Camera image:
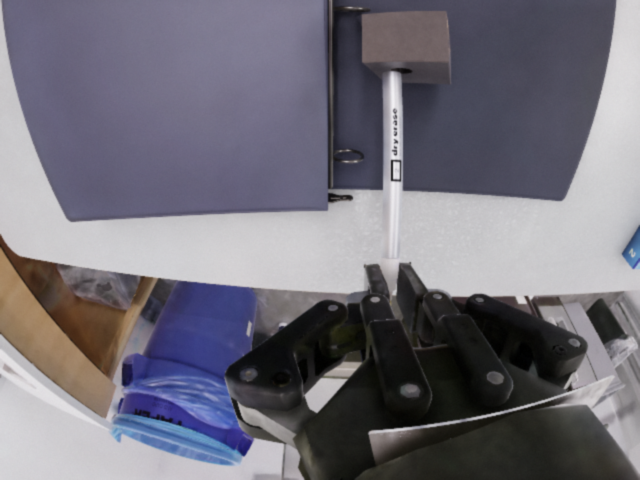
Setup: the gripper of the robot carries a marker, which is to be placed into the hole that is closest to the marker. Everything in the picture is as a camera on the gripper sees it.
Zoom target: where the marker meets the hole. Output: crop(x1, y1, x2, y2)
crop(350, 40, 450, 140)
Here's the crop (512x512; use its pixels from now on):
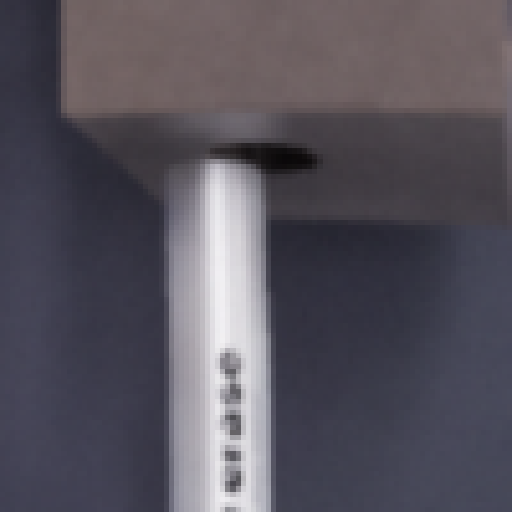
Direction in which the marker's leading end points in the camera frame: [0.00, -0.98, -0.20]
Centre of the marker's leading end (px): (213, 170)
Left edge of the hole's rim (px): (204, 155)
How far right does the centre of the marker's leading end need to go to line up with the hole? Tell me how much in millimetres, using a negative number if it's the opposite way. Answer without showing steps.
5
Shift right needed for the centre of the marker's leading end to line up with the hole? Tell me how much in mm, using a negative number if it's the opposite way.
5
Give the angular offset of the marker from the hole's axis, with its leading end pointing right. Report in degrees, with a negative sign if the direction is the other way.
-2
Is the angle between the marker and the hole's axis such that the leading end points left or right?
Left
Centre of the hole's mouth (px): (262, 158)
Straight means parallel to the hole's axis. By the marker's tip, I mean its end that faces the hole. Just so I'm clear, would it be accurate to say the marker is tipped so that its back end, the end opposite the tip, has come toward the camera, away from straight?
Yes
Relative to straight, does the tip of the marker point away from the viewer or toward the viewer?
away
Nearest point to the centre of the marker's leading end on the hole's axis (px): (262, 177)
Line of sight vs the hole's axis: 75°
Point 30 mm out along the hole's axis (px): (259, 428)
